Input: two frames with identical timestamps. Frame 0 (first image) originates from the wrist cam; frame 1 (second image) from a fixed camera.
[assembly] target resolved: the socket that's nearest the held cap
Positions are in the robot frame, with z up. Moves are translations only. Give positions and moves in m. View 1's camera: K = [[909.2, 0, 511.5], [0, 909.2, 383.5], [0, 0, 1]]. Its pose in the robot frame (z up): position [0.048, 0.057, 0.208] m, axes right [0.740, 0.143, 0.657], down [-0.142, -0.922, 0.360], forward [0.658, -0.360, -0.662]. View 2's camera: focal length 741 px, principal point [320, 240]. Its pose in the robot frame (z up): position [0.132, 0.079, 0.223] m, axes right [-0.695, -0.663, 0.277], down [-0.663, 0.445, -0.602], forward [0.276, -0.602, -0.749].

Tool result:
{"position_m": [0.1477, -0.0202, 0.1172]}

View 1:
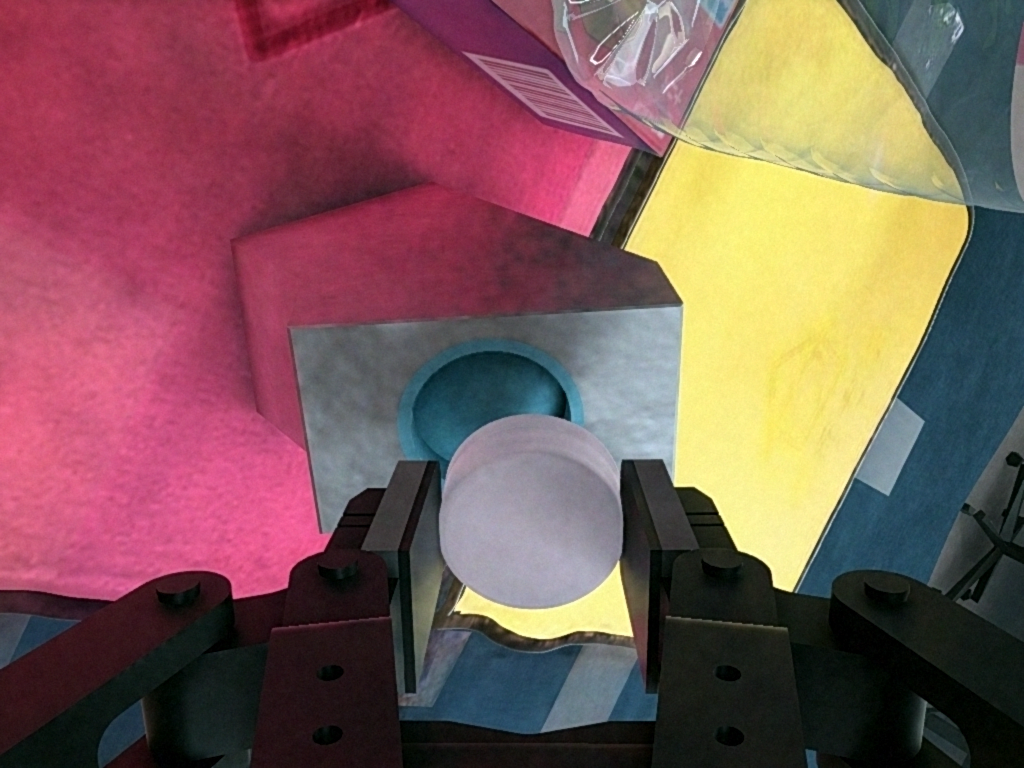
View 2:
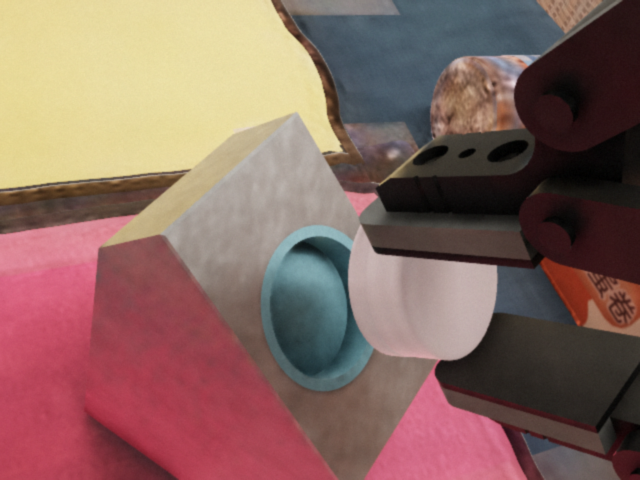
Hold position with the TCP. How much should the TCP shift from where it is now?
[0.0000, 0.0000, 0.0000]
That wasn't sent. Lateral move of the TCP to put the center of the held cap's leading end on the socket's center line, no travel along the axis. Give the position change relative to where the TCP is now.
[-0.0050, -0.0014, -0.0040]
